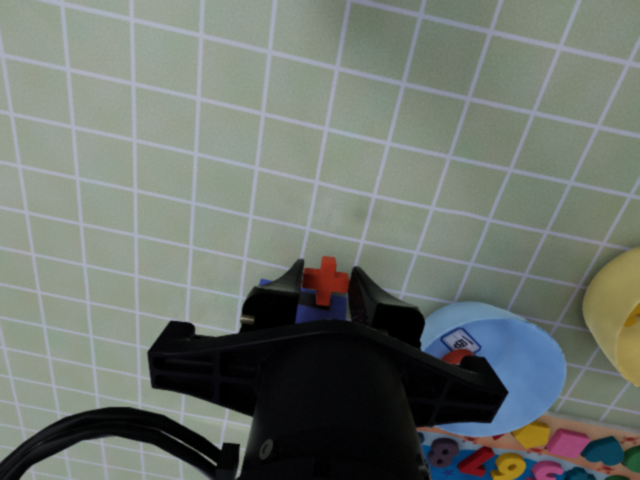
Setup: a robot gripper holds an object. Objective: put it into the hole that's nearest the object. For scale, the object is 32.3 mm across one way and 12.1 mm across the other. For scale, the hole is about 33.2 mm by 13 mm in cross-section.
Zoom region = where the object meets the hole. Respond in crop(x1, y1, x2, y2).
crop(270, 230, 390, 350)
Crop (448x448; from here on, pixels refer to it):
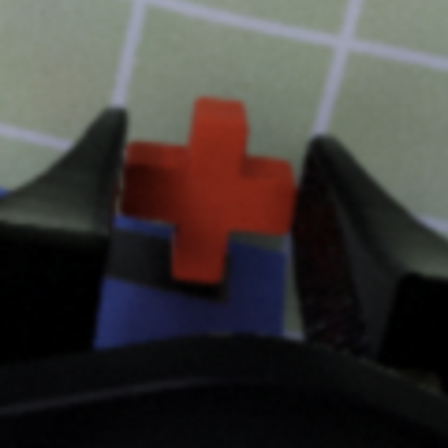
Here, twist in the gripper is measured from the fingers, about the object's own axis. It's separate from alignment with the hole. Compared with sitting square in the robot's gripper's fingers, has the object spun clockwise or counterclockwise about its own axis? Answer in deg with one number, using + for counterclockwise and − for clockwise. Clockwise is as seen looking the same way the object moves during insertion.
-1
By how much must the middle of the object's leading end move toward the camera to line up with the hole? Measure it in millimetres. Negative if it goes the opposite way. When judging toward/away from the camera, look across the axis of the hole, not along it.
-5.9
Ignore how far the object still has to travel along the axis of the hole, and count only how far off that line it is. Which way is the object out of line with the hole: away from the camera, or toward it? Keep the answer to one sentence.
It is out of line toward the camera.
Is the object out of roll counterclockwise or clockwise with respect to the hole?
Counterclockwise
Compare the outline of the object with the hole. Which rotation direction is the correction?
Clockwise
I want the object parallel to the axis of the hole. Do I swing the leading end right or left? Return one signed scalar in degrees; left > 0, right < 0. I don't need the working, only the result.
6
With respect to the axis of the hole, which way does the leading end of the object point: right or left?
Right
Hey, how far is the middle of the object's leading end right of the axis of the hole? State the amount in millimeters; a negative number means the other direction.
10.4
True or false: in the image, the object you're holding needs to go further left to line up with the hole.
True
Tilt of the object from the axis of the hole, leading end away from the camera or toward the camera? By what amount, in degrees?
19 degrees toward
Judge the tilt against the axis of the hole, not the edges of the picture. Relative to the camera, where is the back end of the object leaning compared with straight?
Away from the camera
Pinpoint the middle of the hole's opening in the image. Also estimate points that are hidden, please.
[142, 258]
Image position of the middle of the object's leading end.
[194, 267]
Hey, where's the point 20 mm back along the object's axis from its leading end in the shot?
[211, 173]
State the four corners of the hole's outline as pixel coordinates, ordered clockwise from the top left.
[69, 217], [224, 253], [219, 301], [56, 264]
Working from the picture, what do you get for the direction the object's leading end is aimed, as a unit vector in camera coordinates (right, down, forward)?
[-0.15, 0.95, 0.28]
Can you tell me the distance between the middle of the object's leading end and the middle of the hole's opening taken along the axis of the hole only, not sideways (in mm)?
8.2
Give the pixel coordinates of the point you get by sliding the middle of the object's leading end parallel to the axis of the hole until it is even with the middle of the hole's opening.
[186, 295]
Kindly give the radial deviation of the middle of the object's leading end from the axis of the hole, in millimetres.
11.9
